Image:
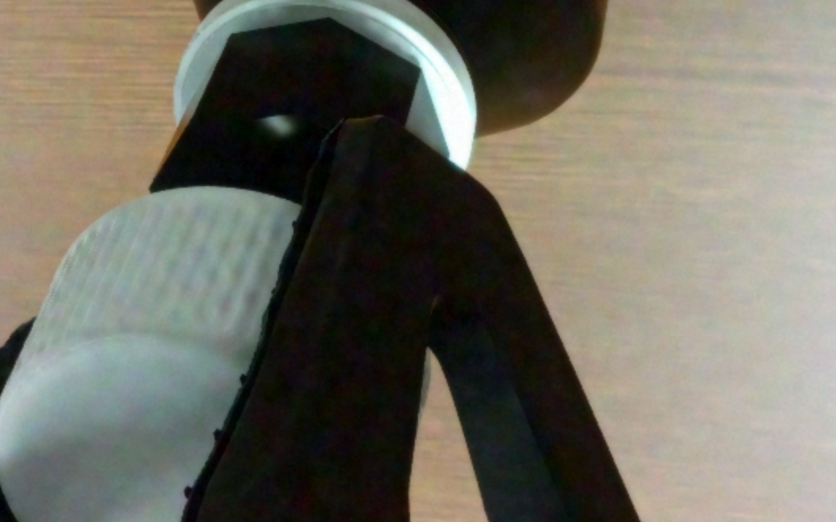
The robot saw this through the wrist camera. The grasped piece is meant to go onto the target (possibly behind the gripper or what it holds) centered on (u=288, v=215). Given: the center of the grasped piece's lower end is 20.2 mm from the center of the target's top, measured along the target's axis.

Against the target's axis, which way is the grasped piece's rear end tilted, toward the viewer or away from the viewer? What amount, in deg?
toward, 1 degree
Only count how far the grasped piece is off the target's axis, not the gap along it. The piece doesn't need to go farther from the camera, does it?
Yes, it does.
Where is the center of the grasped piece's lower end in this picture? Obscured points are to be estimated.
[238, 344]
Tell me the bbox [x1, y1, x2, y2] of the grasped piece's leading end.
[52, 186, 431, 486]
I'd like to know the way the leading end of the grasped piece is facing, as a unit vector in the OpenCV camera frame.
[0.17, -0.52, 0.84]
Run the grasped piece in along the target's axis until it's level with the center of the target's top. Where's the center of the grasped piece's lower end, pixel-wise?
[293, 191]
